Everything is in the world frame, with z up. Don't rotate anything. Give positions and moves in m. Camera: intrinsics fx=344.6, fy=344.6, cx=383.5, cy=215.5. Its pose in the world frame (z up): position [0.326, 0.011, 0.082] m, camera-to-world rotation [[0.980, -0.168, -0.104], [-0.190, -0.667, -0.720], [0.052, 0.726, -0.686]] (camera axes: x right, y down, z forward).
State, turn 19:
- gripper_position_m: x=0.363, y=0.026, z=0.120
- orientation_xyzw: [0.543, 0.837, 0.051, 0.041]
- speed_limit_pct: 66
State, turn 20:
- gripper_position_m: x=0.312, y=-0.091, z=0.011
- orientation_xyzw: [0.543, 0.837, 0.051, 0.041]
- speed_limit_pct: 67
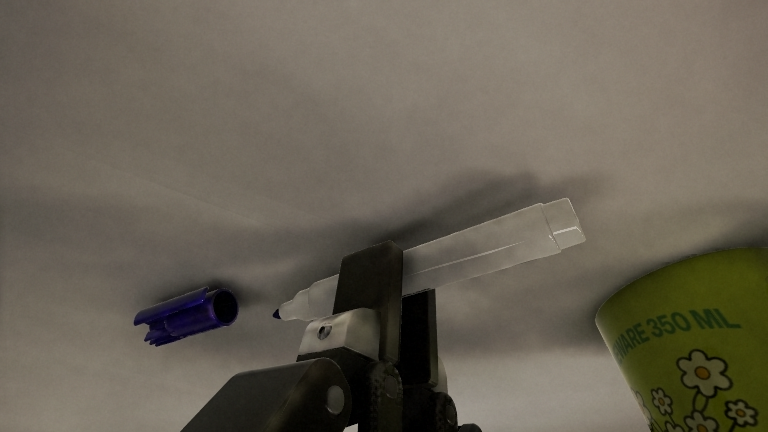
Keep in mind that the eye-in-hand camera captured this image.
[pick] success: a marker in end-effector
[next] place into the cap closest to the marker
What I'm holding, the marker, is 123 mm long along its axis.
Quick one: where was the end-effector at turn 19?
x=0.363, y=0.026, z=0.120
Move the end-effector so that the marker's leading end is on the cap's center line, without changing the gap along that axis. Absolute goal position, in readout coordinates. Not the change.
x=0.309, y=-0.076, z=0.011
